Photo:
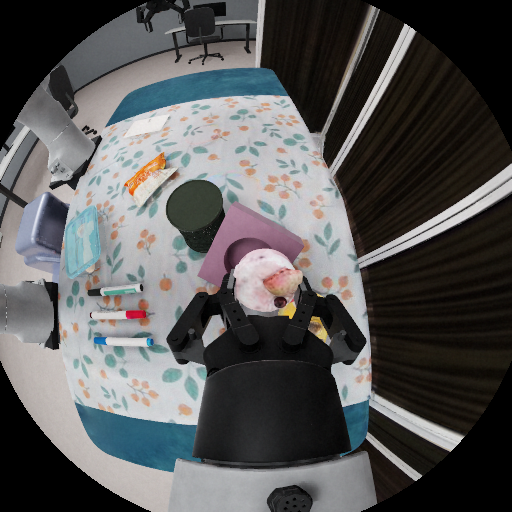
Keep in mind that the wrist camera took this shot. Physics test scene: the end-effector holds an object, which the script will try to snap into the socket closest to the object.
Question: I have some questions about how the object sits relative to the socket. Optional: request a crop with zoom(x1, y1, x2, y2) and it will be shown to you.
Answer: zoom(180, 170, 340, 330)
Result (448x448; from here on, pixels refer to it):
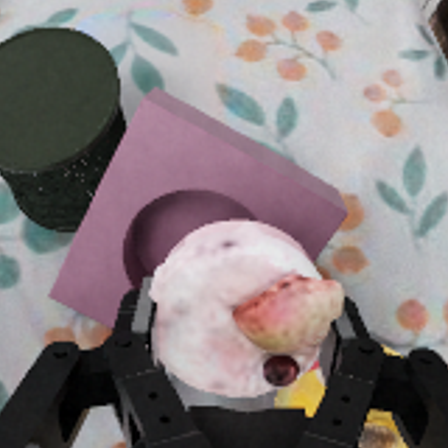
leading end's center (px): [238, 289]
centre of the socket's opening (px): [196, 260]
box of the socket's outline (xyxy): [122, 189, 271, 322]
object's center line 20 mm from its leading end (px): [237, 319]
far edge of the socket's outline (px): [190, 321]
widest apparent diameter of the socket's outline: 149 px
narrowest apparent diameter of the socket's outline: 132 px
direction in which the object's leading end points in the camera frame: [0.05, -0.47, 0.88]
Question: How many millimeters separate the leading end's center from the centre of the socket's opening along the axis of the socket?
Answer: Can't tell exactly from this far: probably 14 to 39 mm. A closer look would settle it.
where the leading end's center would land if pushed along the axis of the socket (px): [239, 249]
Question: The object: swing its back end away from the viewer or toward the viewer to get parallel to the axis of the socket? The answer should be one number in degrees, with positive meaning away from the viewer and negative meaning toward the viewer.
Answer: -2
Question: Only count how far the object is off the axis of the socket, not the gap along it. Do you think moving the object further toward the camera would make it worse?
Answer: Yes
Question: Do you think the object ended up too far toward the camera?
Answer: Yes
